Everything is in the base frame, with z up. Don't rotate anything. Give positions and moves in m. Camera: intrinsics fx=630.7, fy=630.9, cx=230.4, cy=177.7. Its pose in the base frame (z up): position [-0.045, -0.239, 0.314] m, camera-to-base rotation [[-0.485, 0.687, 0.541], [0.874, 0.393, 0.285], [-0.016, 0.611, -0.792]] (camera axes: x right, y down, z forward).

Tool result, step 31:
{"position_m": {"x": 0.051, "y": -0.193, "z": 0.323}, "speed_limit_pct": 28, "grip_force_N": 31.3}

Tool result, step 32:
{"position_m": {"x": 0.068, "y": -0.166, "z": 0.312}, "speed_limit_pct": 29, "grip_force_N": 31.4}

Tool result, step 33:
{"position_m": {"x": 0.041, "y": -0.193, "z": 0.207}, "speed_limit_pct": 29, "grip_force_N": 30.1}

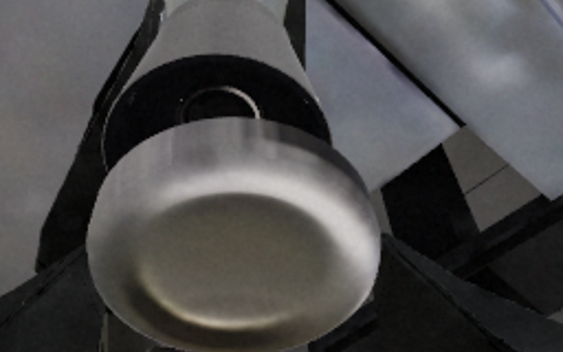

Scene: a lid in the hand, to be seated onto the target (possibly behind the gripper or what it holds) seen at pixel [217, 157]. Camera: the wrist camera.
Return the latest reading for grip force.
30.1 N

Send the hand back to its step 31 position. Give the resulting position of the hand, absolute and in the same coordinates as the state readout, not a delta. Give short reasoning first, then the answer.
Now at {"x": 0.041, "y": -0.193, "z": 0.207}
Move by {"x": 0.010, "y": 0.000, "z": 0.116}
x: 0.041 + 0.010 = 0.051
y: -0.193 + 0.000 = -0.193
z: 0.207 + 0.116 = 0.323
So: {"x": 0.051, "y": -0.193, "z": 0.323}
